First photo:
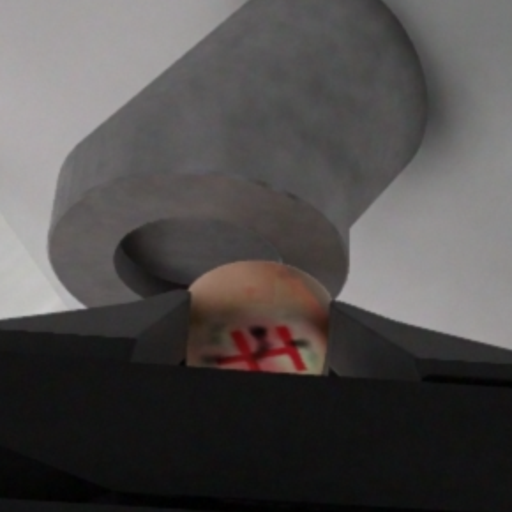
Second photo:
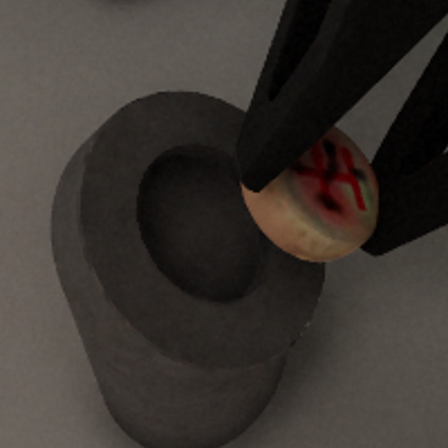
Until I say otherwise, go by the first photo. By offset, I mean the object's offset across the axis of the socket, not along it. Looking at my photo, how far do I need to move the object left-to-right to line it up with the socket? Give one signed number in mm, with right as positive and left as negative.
-11.0 mm

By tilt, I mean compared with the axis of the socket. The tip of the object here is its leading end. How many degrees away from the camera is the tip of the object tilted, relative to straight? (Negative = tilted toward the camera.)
7°

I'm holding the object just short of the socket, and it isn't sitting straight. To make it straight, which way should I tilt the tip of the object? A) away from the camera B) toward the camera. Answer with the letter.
B

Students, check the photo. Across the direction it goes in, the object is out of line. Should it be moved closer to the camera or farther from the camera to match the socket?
Farther

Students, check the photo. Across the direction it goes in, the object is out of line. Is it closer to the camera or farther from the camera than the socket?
Closer
